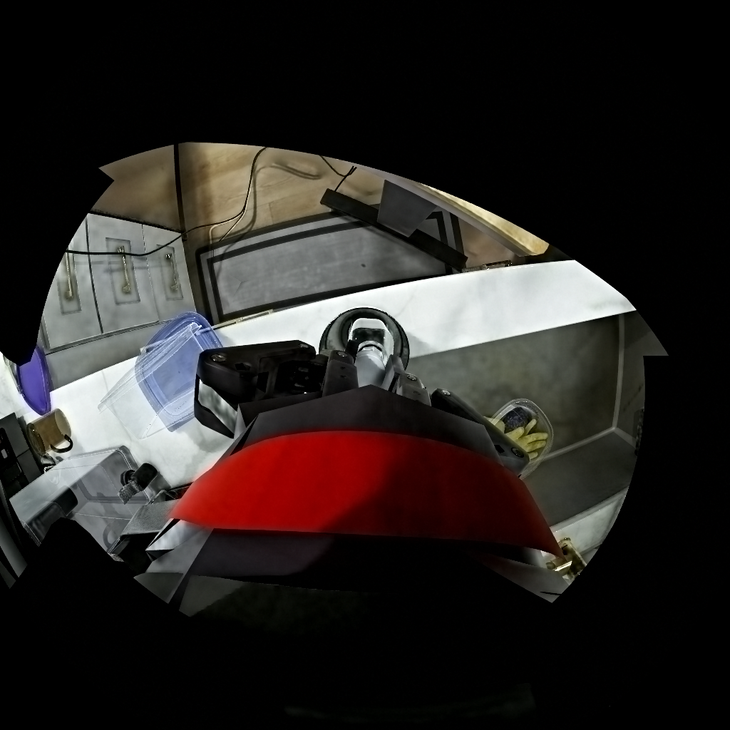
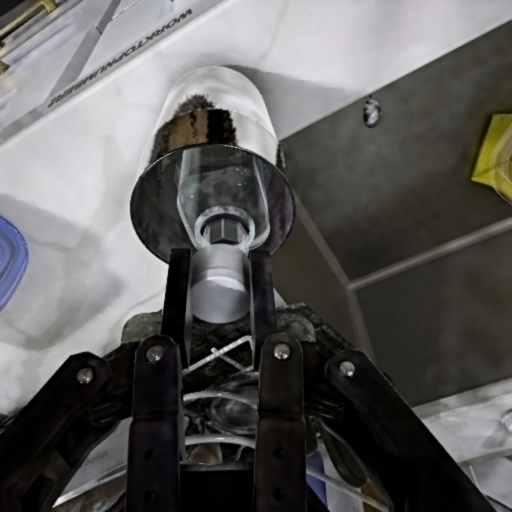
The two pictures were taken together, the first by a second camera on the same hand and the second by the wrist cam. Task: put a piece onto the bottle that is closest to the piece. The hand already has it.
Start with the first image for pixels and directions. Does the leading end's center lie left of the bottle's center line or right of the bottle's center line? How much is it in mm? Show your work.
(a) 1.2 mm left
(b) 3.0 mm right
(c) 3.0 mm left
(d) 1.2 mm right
Leading end at (366,367), bottle at (370,362)
Gap along the axis ≈ 3.4 mm
Pushed straight on, it lands at (366,365)
Its miss has a component of 4.4 px left
Scale that way ≈ 1.48 px/mm
Offset = 4.4 / 1.48 = 3.0 mm
Answer: c

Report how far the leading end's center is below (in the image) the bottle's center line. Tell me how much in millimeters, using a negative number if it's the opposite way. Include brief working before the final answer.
Leading end at (366,367), bottle at (370,362)
Gap along the axis ≈ 3.4 mm
Pushed straight on, it lands at (366,365)
Its miss has a component of 3.6 px down in the image
Scale that way ≈ 1.44 px/mm
Offset = 3.6 / 1.44 = 2.5 mm
Answer: +2.5

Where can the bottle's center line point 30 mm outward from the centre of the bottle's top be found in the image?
(372,374)

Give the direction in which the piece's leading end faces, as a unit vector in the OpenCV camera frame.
[-0.01, -0.21, 0.98]

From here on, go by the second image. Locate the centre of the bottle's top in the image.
(225,254)

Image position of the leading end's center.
(220,266)

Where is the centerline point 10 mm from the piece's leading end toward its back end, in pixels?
(219,284)

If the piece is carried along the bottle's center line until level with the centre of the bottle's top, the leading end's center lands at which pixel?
(220,260)
